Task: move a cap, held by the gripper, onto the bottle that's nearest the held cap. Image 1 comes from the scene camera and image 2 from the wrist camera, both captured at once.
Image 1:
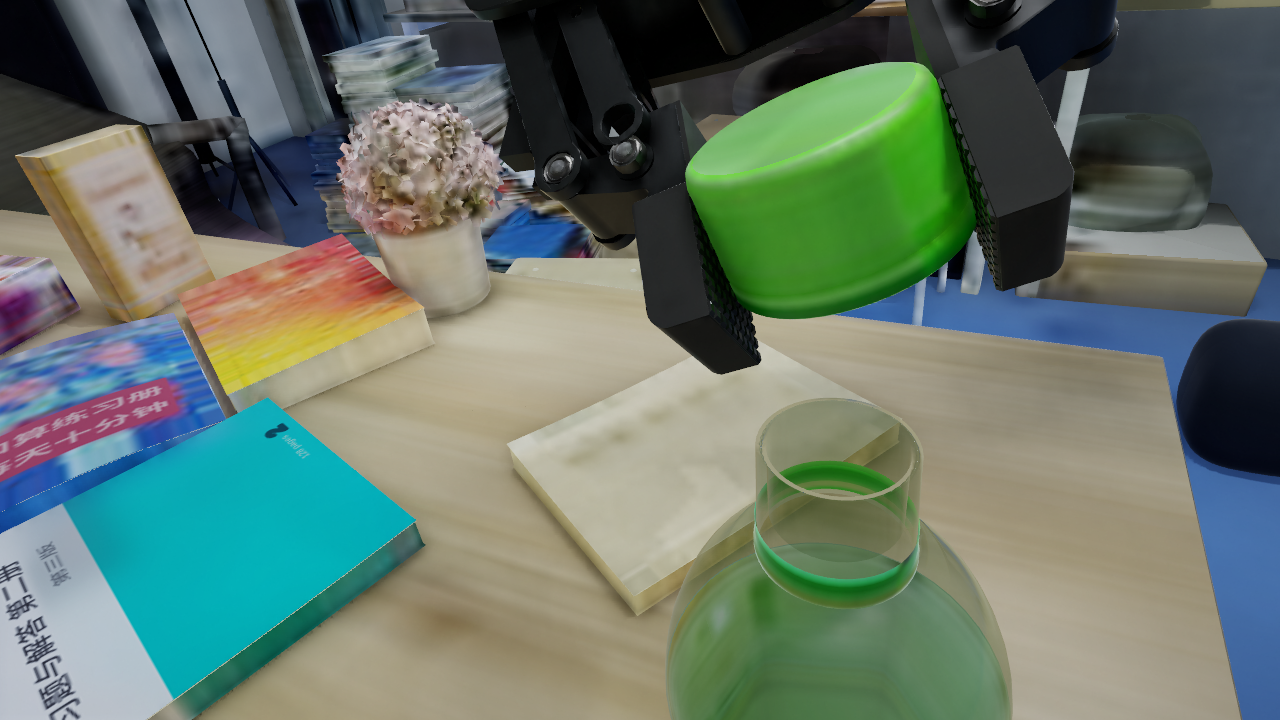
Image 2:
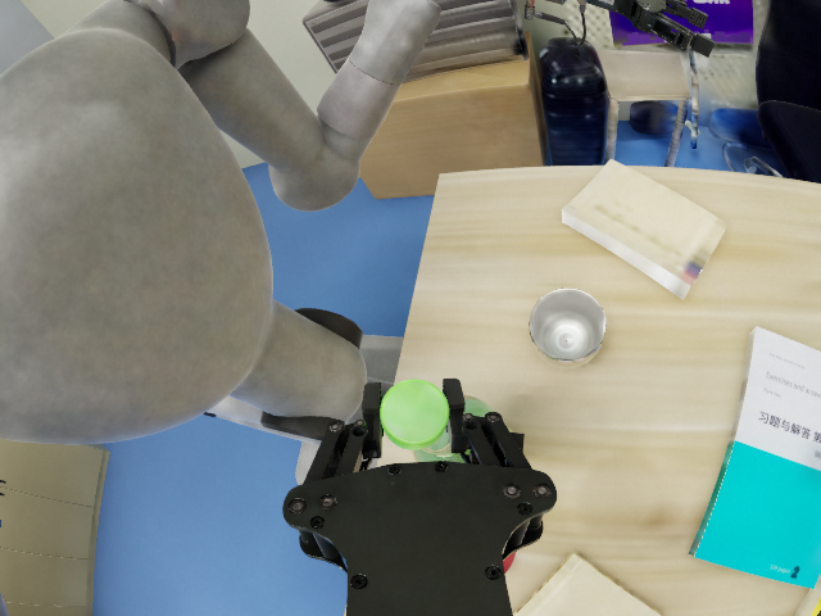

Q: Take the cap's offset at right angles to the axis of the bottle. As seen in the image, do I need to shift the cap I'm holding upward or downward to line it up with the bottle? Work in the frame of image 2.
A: downward
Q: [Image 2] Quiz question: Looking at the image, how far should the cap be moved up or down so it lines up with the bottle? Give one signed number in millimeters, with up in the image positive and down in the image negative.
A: -1.7 mm
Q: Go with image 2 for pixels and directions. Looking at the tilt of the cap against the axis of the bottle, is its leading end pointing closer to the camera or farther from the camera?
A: Farther
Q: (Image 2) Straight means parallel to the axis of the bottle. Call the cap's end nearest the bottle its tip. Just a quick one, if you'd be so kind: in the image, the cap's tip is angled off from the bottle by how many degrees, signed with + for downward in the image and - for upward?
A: +10°
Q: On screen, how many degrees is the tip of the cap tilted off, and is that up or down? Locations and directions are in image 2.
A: 10°, down
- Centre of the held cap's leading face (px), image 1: (847, 249)
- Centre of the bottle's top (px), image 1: (837, 446)
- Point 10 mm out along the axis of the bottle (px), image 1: (840, 394)
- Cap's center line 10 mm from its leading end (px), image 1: (822, 178)
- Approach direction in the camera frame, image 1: [0.10, 0.83, 0.55]
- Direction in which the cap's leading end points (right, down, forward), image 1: [0.43, 0.78, 0.45]
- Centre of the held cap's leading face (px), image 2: (414, 418)
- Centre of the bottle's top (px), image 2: (434, 431)
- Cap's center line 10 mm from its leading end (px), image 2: (413, 414)
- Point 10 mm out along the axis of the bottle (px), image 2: (429, 428)
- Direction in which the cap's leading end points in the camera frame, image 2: [0.01, 0.47, 0.88]
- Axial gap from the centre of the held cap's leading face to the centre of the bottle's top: 33.8 mm
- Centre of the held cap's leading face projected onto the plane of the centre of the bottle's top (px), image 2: (435, 428)
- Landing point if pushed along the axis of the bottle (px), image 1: (834, 453)
